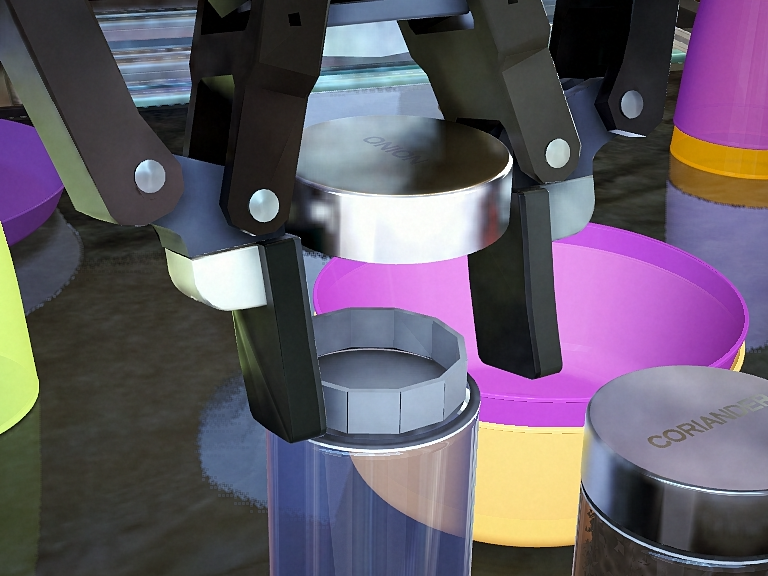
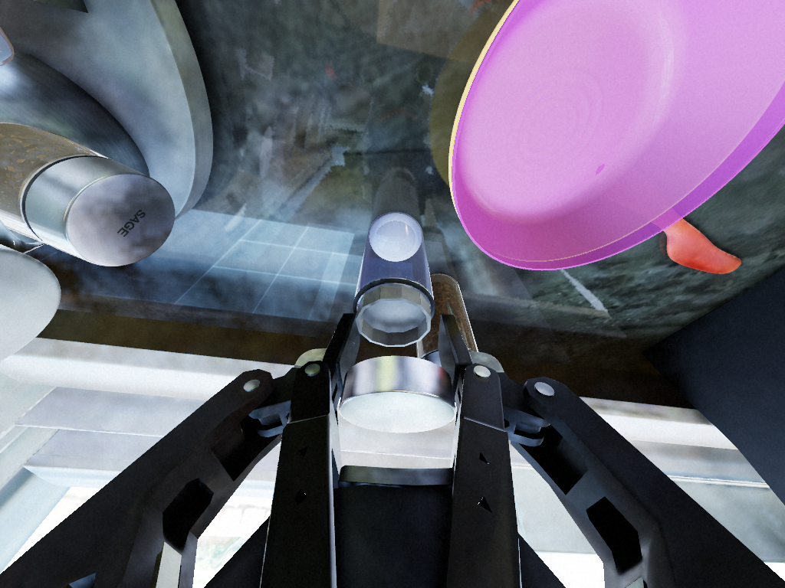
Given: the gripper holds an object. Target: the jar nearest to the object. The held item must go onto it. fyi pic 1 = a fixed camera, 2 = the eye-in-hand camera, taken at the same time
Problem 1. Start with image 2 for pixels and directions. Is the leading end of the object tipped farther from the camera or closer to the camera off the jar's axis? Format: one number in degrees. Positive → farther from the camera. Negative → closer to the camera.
-2

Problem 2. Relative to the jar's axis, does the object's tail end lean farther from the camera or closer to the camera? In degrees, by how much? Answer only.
2 degrees farther

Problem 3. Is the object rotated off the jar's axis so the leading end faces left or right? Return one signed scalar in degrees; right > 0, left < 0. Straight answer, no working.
1

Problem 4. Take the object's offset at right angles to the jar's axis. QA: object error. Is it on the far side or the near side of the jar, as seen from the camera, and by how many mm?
Far side, 3 mm

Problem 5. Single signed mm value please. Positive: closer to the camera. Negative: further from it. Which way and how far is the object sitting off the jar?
-3

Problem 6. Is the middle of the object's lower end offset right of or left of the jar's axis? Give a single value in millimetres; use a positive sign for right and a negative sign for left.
2

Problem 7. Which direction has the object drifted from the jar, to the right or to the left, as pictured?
It has drifted to the right.
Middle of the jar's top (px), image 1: [373, 347]
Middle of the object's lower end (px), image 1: [392, 215]
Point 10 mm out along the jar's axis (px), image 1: [373, 301]
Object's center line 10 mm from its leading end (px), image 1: [393, 164]
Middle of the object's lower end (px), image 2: [397, 383]
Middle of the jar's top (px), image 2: [393, 325]
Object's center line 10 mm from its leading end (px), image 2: [397, 408]
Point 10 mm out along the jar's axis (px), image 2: [393, 341]
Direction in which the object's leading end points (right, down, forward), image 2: [0.03, -0.69, 0.72]
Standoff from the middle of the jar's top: 28 mm
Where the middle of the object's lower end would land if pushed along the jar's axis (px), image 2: [397, 329]
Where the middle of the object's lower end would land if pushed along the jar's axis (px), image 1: [389, 351]

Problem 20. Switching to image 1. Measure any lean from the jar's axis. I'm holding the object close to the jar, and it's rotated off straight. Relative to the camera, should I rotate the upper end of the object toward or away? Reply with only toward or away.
away

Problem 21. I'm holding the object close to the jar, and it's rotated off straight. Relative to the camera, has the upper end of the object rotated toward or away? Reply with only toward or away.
toward

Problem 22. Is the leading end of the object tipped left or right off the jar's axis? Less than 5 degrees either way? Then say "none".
none

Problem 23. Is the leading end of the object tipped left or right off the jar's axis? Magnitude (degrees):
0 degrees
